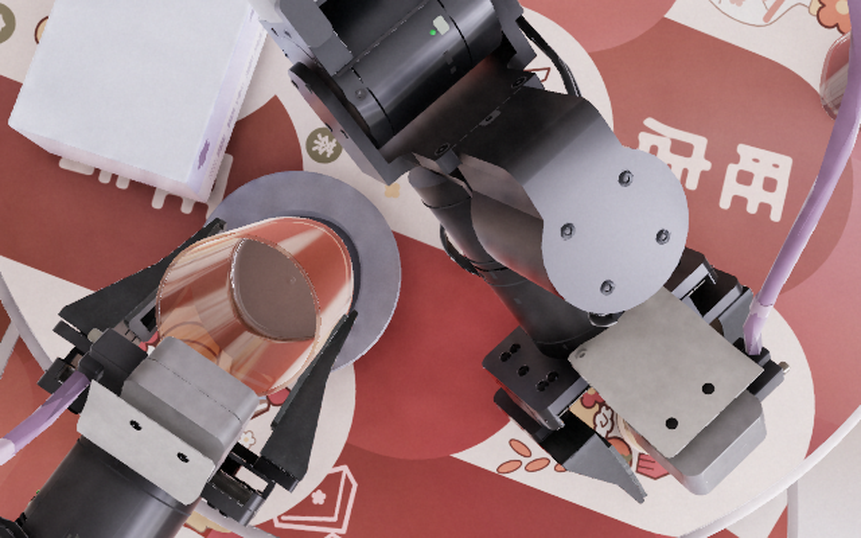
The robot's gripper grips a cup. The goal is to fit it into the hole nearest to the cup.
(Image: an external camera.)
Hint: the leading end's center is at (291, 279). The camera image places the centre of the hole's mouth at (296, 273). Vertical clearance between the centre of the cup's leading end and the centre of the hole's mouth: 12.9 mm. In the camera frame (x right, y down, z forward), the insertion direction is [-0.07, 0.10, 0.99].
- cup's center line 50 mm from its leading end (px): (264, 298)
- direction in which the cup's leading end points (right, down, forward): [0.10, -0.16, 0.98]
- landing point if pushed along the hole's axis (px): (293, 281)

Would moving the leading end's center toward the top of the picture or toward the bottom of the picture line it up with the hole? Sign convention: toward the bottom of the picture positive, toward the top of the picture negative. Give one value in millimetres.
-4.0

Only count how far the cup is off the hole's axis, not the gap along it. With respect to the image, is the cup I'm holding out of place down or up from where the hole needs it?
down

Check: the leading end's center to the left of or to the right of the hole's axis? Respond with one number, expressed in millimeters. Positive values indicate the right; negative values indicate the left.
-1.3

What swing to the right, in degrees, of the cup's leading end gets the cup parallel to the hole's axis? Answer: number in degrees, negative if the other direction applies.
-10

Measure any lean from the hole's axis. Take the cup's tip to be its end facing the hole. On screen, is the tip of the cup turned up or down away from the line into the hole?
up
